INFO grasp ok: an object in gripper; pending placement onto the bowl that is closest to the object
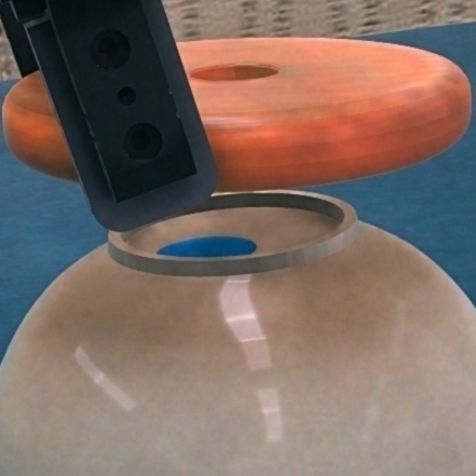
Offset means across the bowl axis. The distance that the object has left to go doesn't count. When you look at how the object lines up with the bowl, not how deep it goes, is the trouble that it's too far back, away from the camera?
No

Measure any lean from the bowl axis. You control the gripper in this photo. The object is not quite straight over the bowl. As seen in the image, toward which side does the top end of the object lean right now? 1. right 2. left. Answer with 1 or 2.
1

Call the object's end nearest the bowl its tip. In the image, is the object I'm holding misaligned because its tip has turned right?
No

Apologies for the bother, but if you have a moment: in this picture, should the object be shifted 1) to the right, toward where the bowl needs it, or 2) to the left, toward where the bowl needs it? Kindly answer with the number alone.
2
